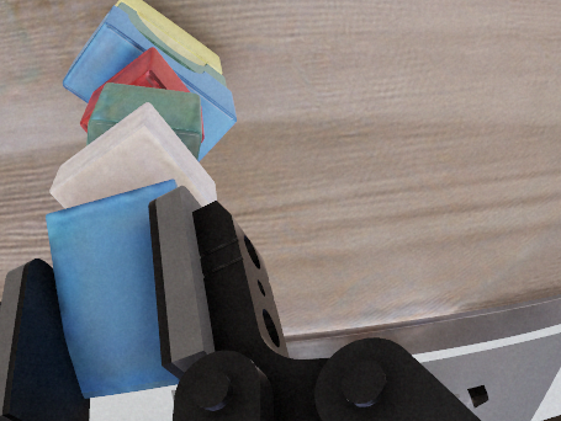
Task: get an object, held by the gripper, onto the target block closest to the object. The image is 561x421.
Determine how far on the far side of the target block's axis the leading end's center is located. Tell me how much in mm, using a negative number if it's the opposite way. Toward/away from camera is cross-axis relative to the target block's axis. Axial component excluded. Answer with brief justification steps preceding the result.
Leading end at (132, 247), target block at (132, 203)
Gap along the axis ≈ 13.3 mm
Pushed straight on, it lands at (136, 214)
Its miss has a component of 10.8 px to the far side
Scale that way ≈ 3.48 px/mm
Offset = 10.8 / 3.48 = 3.1 mm
Answer: +3.1

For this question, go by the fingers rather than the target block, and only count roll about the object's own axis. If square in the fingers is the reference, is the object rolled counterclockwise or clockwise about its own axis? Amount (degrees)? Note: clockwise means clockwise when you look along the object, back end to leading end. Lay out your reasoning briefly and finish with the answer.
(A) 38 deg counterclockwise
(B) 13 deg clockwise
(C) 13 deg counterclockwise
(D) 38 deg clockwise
Across its leading end, its midline runs from (71, 262) to (196, 231)
Square in the fingers, that would run from (79, 272) to (190, 219)
So it's rolled about 13° clockwise
Answer: B

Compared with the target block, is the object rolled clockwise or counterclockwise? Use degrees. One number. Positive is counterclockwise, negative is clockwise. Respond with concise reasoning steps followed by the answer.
Across its leading end, its midline runs from (71, 262) to (196, 231)
Matched to the target block, that would run from (83, 276) to (186, 214)
So it's rolled about 19° clockwise
Answer: -19

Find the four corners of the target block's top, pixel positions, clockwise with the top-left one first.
(45, 193), (144, 122), (220, 212), (122, 270)

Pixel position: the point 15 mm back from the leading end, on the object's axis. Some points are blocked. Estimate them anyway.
(125, 292)

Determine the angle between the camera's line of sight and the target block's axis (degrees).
33 deg
